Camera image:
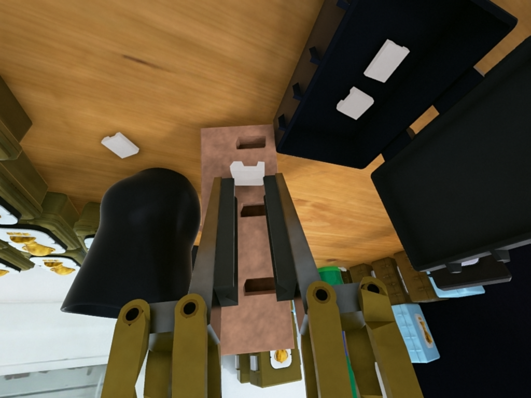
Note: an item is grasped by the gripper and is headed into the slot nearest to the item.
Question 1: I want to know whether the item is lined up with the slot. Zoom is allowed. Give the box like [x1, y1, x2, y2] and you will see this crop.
[200, 120, 300, 220]
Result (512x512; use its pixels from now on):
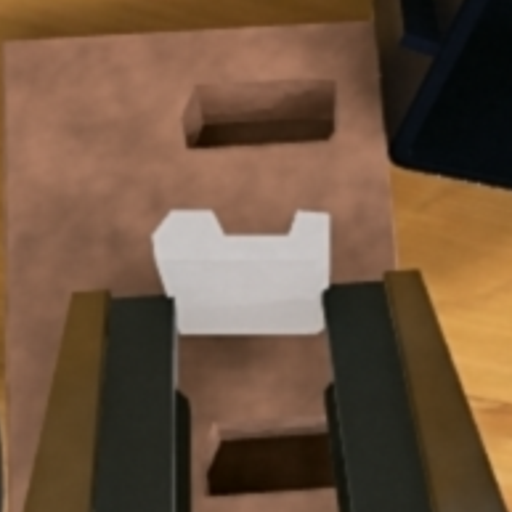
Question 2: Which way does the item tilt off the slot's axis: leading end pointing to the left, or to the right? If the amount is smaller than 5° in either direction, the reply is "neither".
neither
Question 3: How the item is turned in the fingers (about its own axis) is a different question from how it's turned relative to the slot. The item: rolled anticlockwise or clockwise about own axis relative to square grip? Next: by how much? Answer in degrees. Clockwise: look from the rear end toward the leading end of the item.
5° clockwise
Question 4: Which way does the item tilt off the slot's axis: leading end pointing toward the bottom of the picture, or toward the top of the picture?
down
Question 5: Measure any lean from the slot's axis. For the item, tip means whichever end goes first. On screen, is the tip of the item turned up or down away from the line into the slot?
down
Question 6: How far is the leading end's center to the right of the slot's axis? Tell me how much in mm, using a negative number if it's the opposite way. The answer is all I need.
-3
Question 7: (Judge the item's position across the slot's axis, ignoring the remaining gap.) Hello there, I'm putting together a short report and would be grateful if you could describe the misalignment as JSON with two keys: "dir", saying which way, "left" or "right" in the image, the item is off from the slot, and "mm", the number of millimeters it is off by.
{"dir": "left", "mm": 3}
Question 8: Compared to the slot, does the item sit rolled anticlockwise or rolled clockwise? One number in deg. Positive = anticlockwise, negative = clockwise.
-4
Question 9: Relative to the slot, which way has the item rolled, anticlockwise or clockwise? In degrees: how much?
4° clockwise
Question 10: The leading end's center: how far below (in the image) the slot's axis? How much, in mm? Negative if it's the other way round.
-15
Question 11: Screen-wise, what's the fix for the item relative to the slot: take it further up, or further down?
Take it further down on the screen.
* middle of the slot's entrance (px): (282, 454)
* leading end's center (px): (253, 312)
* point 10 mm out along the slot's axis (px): (281, 441)
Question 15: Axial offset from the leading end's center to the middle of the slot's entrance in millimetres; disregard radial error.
Hard to tell from nearly end-on: roughly 8 to 26 mm. A look from the side would settle it.
